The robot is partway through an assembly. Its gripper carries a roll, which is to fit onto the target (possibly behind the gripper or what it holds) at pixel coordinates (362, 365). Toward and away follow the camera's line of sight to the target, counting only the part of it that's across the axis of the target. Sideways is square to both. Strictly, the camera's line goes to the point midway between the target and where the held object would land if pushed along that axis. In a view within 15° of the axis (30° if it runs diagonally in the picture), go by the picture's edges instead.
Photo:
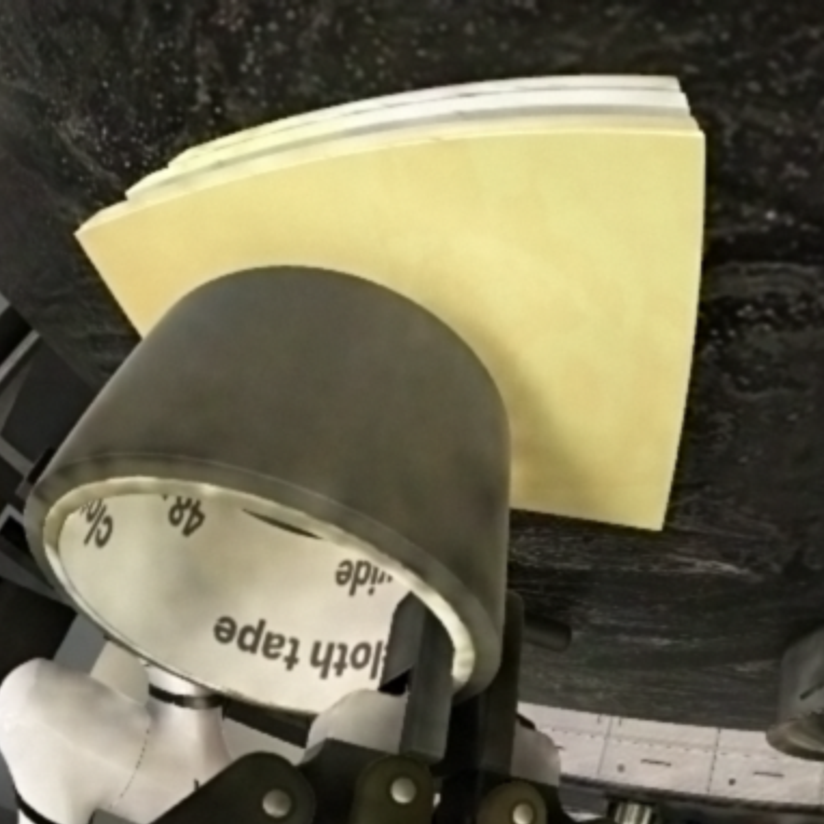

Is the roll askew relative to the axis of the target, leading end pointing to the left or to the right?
Left
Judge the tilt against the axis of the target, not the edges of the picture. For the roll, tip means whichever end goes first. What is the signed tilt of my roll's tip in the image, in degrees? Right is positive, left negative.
-7°
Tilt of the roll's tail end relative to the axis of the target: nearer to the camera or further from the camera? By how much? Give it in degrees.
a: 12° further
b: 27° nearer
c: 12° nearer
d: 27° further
c
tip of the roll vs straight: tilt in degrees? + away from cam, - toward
+12°
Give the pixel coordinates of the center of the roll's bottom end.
(313, 442)
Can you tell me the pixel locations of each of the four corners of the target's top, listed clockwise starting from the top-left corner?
(69, 234), (707, 134), (663, 532), (233, 470)
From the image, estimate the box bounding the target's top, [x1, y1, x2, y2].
[69, 134, 707, 532]
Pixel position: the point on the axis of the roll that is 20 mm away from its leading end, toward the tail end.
(288, 509)
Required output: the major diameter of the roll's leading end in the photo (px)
384
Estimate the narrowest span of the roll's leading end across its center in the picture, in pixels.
277
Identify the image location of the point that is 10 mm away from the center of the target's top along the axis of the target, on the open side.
(347, 392)
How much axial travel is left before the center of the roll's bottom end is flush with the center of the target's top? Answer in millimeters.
26.8 mm
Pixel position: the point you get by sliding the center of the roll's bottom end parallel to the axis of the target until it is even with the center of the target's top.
(359, 364)
